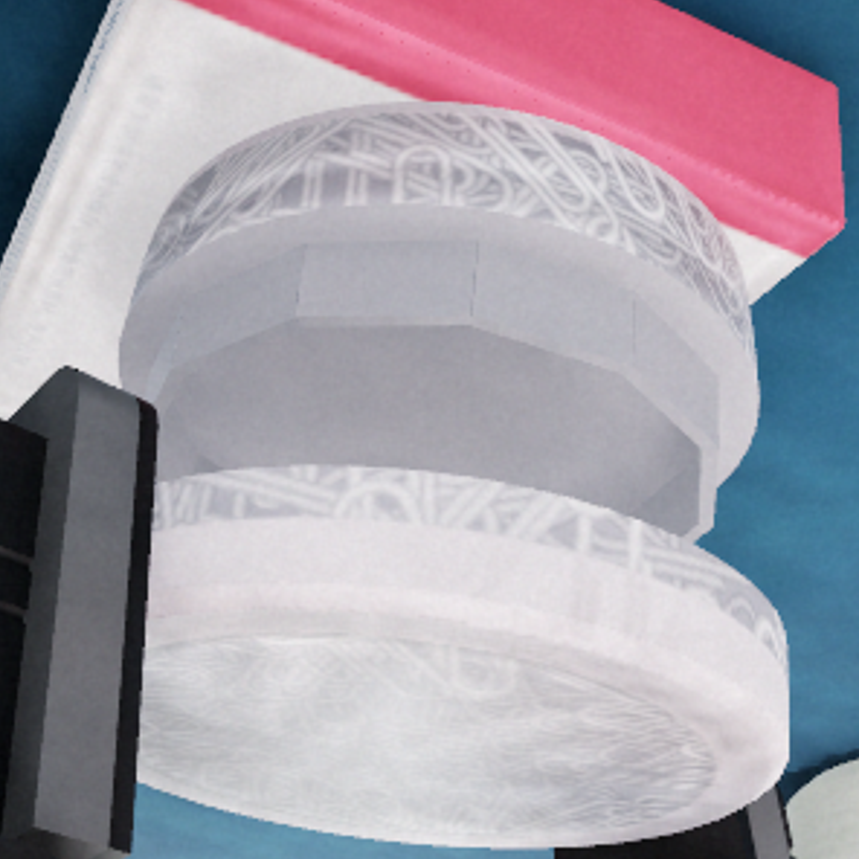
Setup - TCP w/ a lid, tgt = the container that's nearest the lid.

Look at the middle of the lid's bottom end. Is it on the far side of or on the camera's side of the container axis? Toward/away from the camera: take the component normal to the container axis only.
Camera's side
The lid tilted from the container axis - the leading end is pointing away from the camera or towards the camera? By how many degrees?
Towards, 3°
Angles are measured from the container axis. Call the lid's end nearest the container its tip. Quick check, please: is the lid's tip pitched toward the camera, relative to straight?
Yes
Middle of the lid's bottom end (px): (405, 639)
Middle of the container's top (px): (424, 486)
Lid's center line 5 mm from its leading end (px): (399, 695)
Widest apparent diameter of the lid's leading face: 750 px
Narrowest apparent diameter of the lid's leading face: 278 px
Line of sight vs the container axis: 60°
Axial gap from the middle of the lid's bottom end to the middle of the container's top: 19.7 mm
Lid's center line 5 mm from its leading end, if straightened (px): (399, 694)
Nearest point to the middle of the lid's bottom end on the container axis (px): (405, 676)
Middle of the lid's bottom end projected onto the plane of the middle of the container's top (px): (425, 442)
